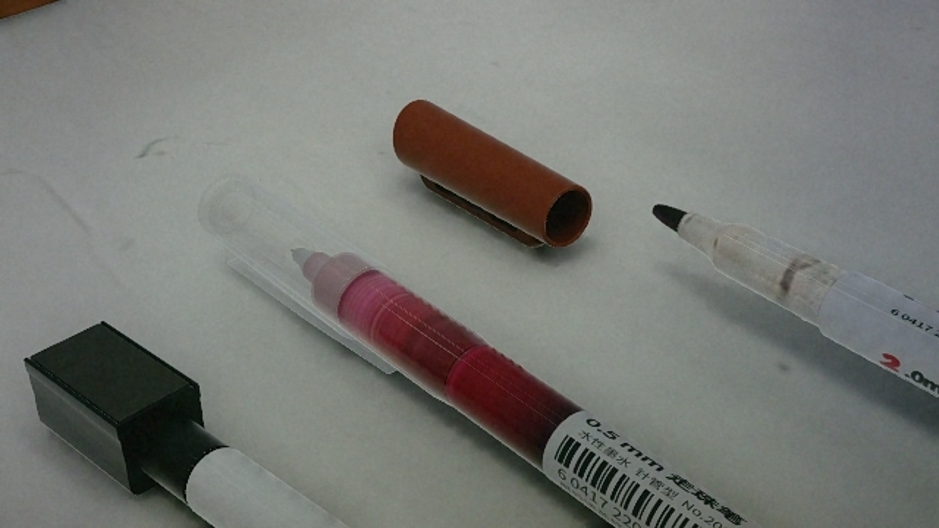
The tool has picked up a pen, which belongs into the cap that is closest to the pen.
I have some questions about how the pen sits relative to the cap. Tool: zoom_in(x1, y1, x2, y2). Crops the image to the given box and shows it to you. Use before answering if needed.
zoom_in(420, 30, 770, 380)
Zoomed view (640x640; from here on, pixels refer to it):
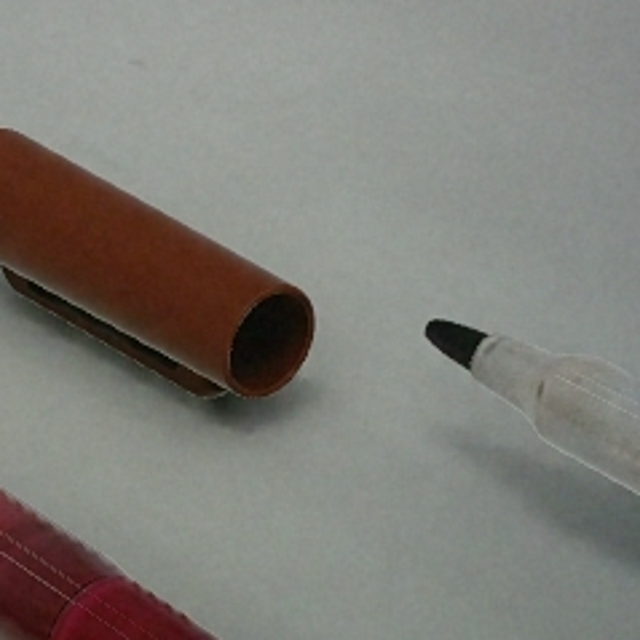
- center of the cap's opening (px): [271, 343]
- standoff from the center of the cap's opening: 12.6 mm
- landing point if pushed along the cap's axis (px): [328, 274]
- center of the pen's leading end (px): [428, 326]
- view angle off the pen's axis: 53°
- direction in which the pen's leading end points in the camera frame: [-0.62, -0.39, 0.68]

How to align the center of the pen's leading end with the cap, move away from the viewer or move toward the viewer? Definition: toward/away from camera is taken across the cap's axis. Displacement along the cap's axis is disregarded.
toward

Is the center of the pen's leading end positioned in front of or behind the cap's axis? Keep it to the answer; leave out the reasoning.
behind
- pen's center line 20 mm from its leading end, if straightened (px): [603, 418]
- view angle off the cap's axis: 49°
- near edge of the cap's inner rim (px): [240, 327]
